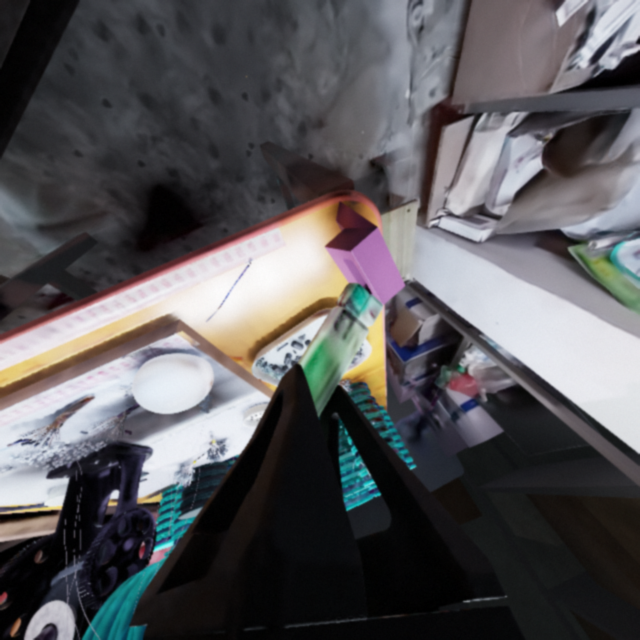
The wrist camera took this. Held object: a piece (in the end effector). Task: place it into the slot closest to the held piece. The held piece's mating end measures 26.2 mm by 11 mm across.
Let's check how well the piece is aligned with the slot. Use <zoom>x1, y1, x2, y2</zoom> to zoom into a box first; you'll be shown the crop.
<zoom>220, 190, 440, 410</zoom>
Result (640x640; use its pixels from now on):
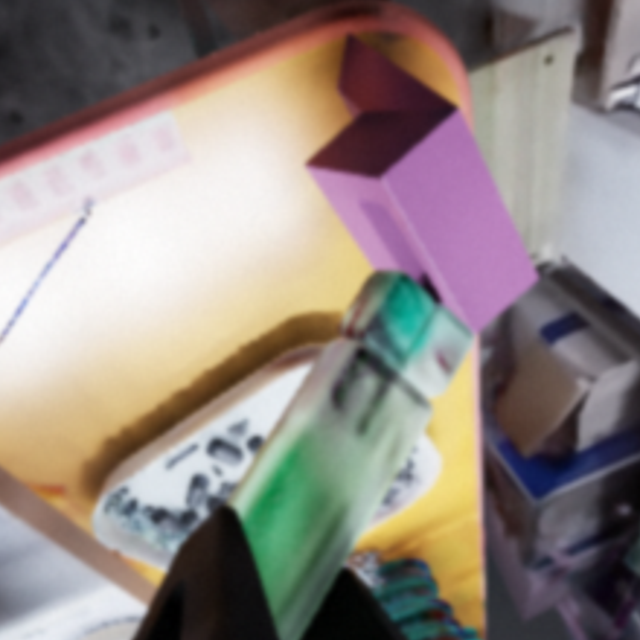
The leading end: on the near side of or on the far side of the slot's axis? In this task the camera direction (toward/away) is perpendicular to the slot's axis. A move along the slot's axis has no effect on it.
near side
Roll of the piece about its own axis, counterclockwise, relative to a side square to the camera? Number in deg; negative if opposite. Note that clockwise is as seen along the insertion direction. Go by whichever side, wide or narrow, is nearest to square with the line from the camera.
-36
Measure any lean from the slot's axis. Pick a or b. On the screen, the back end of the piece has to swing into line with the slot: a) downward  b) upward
b
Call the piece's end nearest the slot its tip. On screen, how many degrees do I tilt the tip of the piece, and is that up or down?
16°, down
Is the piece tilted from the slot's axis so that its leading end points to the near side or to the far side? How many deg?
far side, 6 deg
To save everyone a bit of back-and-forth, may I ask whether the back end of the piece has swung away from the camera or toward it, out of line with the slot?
Toward
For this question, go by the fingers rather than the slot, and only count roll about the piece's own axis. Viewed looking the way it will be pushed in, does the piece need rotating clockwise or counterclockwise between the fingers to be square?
counterclockwise
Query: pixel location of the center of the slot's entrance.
(401,253)
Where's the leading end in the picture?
(430,299)
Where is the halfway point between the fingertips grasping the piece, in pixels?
(270,555)
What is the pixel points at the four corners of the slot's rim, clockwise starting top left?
(353,196), (385,205), (448,309), (414,292)
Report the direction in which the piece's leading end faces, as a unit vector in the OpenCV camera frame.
[0.53, -0.84, 0.10]
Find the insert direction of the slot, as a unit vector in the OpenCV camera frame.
[0.75, -0.66, -0.01]
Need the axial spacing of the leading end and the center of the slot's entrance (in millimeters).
6 mm
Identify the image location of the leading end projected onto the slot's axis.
(383,269)
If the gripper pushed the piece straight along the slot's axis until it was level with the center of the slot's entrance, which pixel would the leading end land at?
(450,282)
